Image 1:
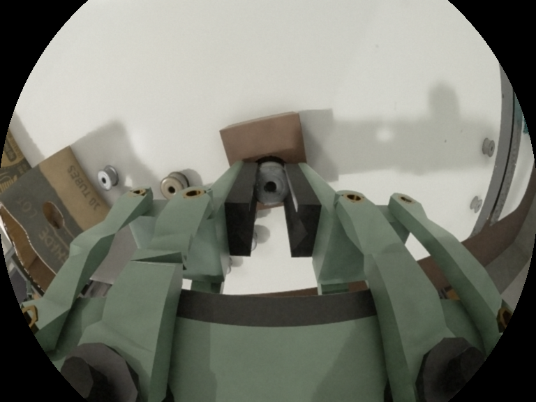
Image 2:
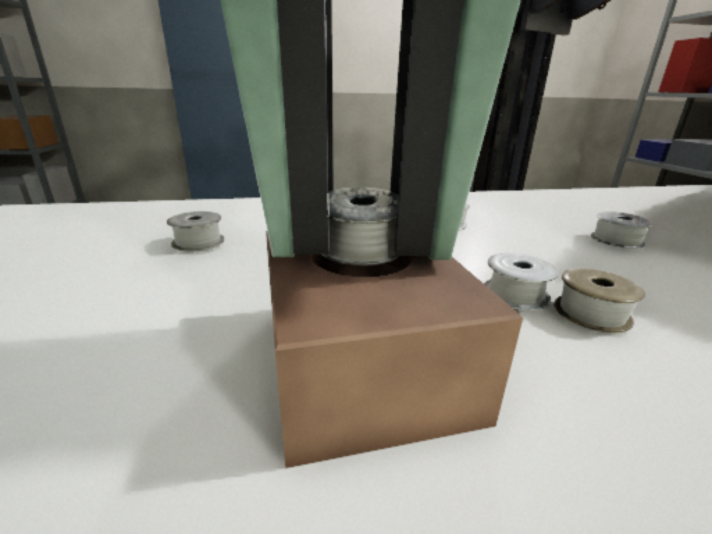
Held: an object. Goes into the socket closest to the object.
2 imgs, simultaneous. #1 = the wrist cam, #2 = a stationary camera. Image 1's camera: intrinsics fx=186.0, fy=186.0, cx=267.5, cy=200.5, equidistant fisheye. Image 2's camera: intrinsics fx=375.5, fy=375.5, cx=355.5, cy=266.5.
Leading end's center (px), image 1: (270, 179)
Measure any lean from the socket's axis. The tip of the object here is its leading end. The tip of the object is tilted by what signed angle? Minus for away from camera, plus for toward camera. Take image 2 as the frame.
-5°
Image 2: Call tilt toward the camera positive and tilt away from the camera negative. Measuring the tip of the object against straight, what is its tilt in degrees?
-5°
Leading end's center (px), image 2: (360, 246)
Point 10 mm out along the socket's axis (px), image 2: (362, 214)
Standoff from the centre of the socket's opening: 1.4 mm
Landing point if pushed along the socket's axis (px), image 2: (360, 251)
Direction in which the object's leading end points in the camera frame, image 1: [0.00, -0.42, 0.91]
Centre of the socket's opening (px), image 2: (361, 253)
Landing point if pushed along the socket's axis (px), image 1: (270, 178)
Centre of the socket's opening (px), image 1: (270, 176)
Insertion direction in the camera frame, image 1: [0.00, -0.49, 0.87]
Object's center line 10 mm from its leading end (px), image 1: (270, 185)
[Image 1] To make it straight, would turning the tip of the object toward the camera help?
Yes
